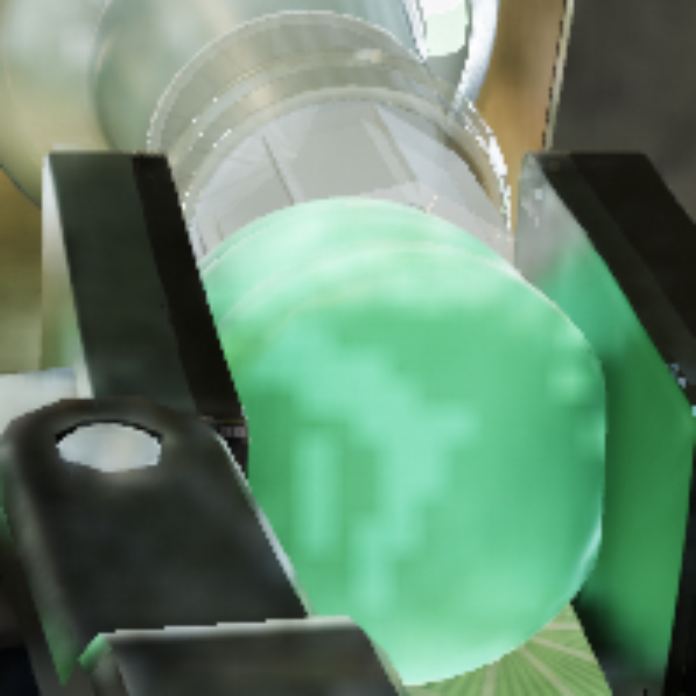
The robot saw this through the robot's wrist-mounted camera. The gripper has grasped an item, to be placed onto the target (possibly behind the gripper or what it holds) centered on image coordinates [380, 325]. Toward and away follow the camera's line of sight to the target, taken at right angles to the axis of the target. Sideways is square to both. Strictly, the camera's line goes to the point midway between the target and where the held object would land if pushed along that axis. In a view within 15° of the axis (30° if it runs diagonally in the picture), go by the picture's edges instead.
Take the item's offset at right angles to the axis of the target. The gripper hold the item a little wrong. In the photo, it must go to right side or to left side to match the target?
Right side
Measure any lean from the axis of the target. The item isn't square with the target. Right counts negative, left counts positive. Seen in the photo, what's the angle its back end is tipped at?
-5°
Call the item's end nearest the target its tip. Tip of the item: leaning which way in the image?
Left
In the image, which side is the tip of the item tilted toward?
Left
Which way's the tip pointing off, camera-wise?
Away from the camera.
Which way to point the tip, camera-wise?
Toward the camera.
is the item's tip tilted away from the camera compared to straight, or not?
yes
